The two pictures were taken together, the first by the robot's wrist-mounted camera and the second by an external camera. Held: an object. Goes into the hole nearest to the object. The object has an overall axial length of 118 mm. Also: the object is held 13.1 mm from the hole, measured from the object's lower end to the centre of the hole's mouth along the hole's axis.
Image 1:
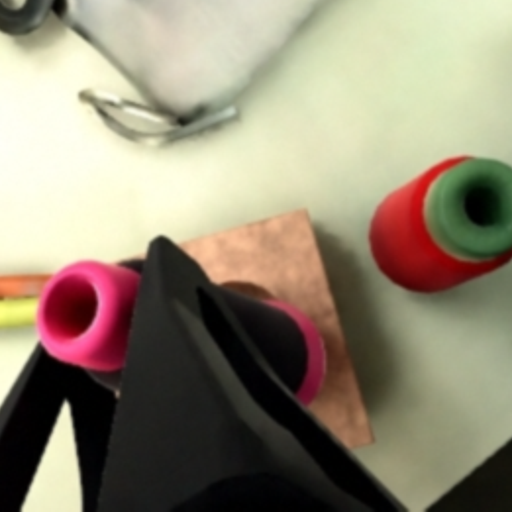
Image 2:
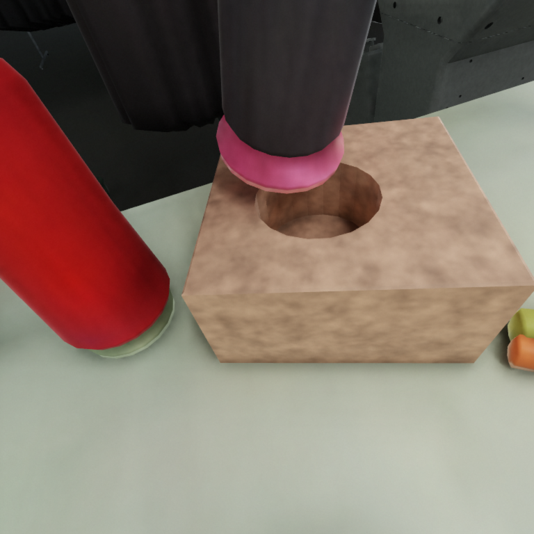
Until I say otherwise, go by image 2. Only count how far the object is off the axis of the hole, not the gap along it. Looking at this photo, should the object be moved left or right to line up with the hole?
It should be moved right.

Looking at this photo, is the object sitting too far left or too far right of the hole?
It's sitting too far left.

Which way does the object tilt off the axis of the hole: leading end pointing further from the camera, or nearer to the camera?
Further

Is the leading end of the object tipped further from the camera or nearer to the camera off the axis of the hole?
Further

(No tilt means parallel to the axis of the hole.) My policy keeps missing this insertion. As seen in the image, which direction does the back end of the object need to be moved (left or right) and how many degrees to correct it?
Left, 13 degrees

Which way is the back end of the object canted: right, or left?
It's canted right.

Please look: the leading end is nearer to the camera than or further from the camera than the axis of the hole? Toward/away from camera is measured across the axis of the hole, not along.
Further

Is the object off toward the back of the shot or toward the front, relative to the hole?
Toward the back
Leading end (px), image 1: [269, 361]
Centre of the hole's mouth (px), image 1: [235, 337]
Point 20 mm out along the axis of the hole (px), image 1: [228, 341]
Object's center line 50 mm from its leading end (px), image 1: [206, 347]
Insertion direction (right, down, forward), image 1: [0.12, 0.24, 0.96]
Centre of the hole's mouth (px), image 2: [316, 195]
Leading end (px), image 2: [280, 146]
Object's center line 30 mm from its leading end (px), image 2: [295, 52]
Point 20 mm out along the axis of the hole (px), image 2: [315, 139]
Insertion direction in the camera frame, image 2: [0.13, 0.64, 0.76]
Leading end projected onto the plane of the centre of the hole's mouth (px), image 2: [283, 180]
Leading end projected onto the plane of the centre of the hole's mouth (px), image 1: [272, 357]
